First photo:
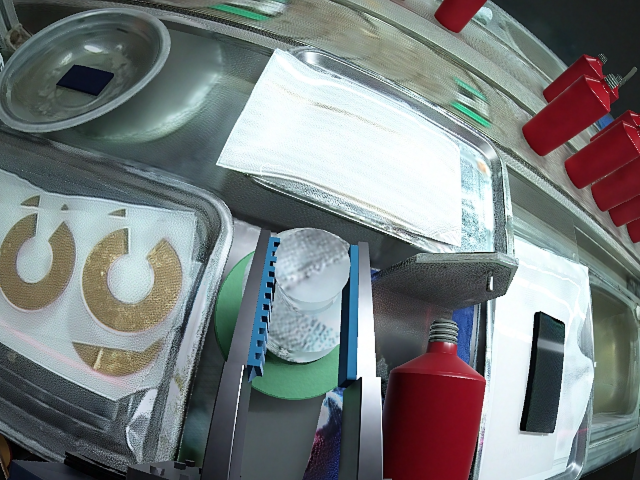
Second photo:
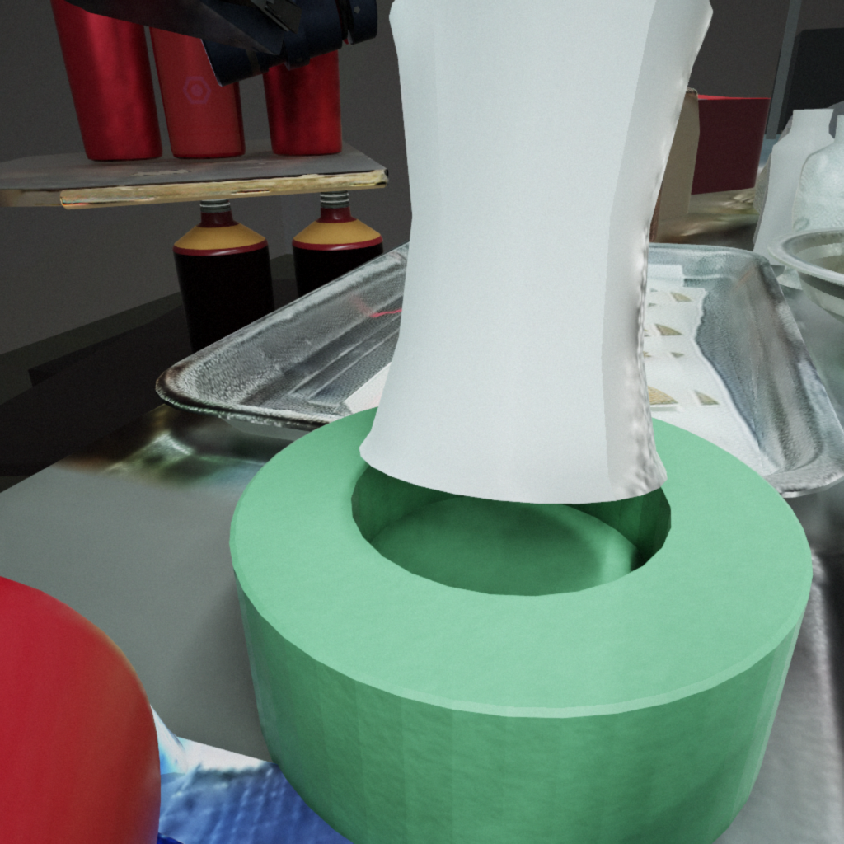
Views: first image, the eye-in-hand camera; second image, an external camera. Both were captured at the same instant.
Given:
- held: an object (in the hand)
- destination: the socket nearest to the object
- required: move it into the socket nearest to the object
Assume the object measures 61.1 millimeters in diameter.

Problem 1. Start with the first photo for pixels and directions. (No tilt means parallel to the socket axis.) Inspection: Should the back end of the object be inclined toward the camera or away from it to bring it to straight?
The back end should be inclined 11° away from the camera.
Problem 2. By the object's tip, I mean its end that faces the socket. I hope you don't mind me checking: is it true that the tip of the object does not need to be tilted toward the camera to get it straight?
No
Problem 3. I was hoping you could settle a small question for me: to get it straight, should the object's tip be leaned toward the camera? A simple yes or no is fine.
Yes
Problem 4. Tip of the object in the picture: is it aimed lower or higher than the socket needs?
lower
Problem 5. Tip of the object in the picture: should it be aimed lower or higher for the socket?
higher
